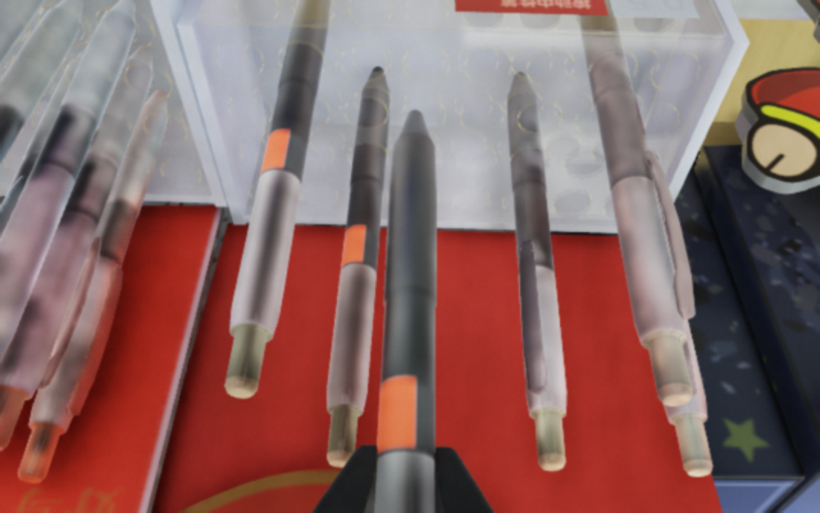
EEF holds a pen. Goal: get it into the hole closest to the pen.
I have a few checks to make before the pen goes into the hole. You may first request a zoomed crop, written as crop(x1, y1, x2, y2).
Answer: crop(290, 10, 500, 220)
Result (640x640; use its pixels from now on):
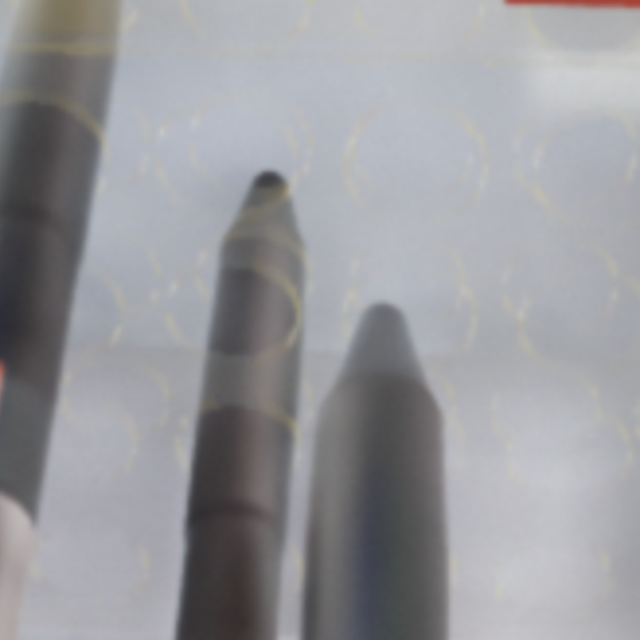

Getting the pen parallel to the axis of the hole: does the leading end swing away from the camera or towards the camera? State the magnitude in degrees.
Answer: Away, 1°

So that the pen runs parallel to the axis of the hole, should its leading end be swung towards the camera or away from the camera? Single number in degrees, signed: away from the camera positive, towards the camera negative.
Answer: 1

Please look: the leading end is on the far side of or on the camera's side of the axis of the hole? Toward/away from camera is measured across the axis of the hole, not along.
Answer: Camera's side

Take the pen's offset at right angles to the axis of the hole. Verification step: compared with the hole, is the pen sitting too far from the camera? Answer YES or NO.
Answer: NO

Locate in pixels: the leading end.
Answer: (382, 313)

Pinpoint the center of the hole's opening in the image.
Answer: (416, 171)

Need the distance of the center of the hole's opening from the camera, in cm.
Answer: 19.2 cm

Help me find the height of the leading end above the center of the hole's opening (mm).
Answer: 24 mm

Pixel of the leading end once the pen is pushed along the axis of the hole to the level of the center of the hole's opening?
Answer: (387, 148)
